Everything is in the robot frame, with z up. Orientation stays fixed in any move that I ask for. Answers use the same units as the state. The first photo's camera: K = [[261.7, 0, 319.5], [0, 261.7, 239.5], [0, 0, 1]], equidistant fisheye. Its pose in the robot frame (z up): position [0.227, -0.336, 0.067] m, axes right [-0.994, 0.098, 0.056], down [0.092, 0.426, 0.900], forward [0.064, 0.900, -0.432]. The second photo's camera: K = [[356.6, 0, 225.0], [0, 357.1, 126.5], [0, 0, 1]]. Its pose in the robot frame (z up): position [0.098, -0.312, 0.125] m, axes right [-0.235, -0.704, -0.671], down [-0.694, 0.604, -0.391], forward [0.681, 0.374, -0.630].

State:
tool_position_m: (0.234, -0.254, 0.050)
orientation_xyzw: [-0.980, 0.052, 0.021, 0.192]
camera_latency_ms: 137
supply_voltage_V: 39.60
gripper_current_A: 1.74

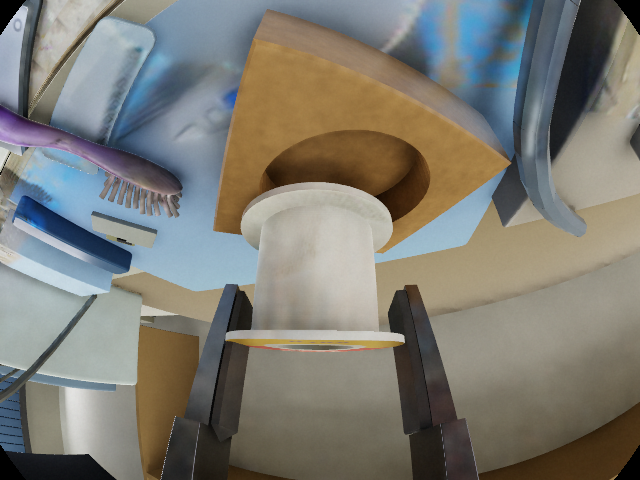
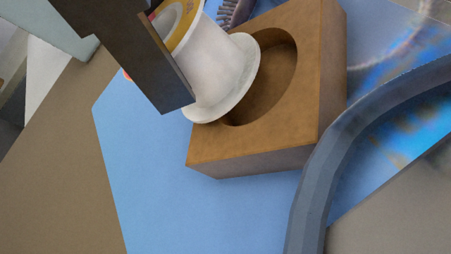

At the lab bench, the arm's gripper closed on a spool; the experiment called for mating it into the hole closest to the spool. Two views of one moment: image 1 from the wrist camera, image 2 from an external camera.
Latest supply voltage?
39.60 V
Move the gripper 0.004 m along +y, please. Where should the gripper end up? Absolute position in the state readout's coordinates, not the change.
(0.234, -0.250, 0.050)
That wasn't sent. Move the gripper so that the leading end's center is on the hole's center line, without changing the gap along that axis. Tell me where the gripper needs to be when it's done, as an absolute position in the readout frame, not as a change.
(0.224, -0.268, 0.050)
